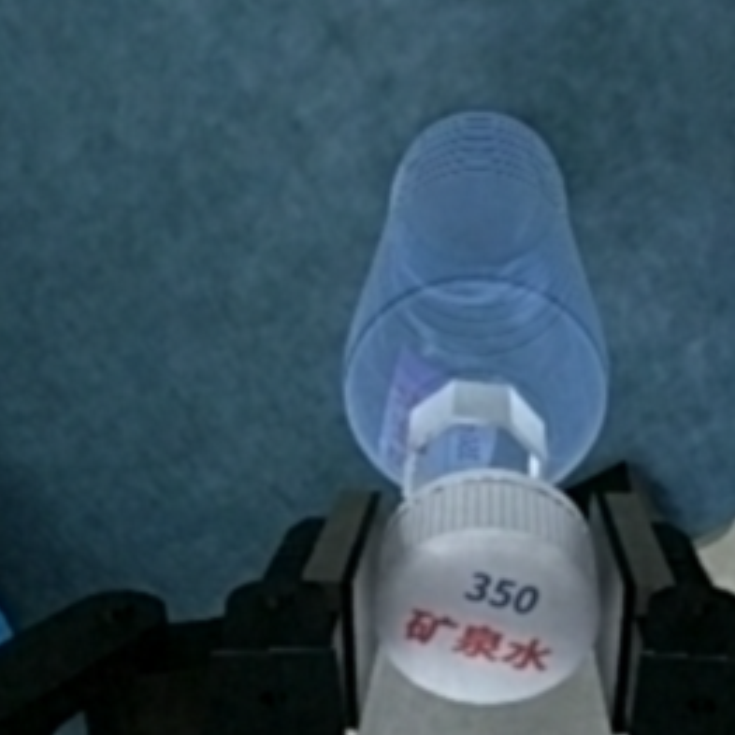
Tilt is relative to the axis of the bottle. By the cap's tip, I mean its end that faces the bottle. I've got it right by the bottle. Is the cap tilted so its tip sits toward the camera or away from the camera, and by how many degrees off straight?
Tip away from the camera, 3°

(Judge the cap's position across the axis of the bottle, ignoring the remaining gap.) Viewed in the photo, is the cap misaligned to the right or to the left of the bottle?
Right

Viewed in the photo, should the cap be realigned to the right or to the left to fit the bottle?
Left

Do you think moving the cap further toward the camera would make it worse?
Yes

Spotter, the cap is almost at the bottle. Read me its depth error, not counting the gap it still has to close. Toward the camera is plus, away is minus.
+5.2 mm

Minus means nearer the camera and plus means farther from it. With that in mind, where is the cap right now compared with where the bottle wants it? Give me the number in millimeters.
-5.2 mm
